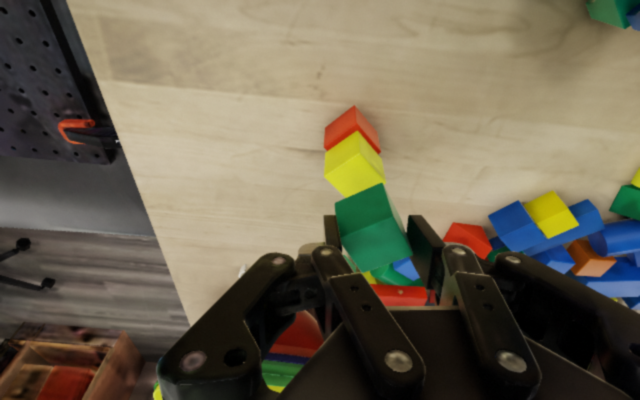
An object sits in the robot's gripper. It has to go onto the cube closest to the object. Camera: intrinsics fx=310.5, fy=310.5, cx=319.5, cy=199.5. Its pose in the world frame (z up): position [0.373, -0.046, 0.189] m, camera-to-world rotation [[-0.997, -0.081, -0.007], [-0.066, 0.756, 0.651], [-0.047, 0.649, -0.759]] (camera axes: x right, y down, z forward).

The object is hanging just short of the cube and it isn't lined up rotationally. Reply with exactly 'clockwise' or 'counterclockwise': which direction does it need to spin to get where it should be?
counterclockwise
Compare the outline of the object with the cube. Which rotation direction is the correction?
Counterclockwise
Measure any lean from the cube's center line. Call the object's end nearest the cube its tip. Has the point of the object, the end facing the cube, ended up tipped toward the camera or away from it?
Away from it
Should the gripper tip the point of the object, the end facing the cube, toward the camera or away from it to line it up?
Toward the camera
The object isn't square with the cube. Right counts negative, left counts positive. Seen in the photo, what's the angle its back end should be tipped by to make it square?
4°
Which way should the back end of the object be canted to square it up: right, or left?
It should be canted left.
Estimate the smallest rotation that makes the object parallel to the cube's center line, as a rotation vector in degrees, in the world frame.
[-4, 4, 0]
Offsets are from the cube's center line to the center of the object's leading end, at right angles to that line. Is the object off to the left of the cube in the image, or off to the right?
It's off to the right.
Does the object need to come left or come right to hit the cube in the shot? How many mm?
Left, 6.2 mm
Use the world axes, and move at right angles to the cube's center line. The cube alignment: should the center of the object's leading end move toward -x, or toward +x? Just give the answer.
+x
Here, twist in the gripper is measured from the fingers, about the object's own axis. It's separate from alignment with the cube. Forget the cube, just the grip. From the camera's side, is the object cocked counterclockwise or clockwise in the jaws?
counterclockwise
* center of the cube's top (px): (355, 180)
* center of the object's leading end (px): (368, 210)
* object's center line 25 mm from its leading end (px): (375, 241)
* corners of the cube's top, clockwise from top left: (323, 176), (359, 152), (387, 183), (351, 204)
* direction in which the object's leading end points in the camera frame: [-0.02, -0.60, 0.80]
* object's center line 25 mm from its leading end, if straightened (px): (371, 243)
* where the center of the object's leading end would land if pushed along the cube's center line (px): (364, 179)
